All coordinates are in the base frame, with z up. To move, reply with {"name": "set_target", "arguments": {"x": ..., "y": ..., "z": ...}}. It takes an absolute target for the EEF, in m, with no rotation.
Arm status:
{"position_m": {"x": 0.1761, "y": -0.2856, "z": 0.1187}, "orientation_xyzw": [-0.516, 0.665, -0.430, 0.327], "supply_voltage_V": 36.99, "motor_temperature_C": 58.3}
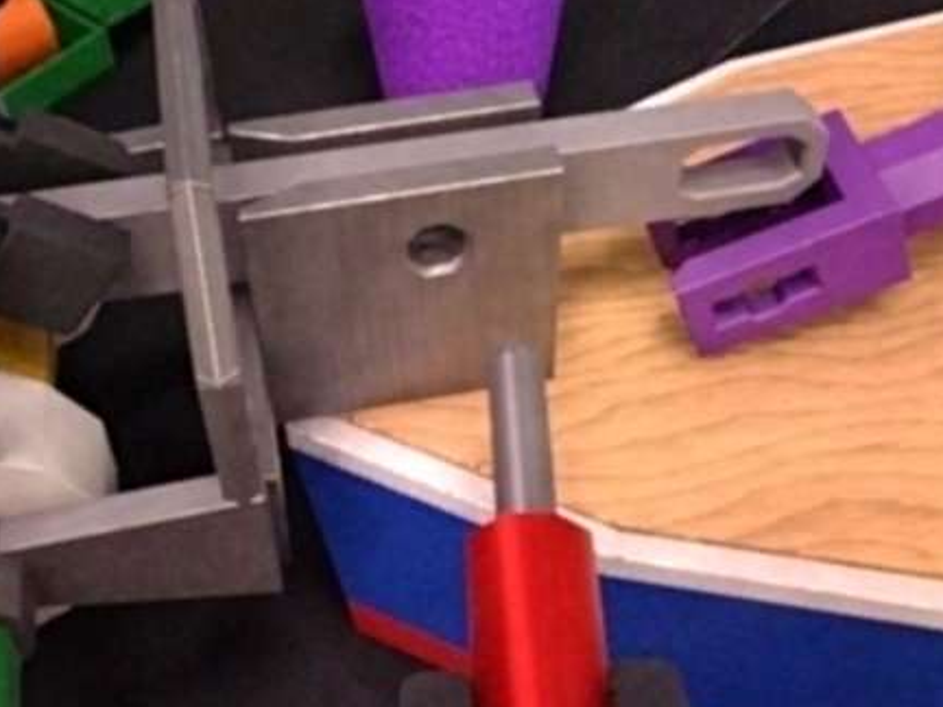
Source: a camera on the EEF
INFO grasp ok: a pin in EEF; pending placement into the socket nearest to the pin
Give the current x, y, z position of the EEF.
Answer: {"x": 0.1761, "y": -0.2856, "z": 0.1187}
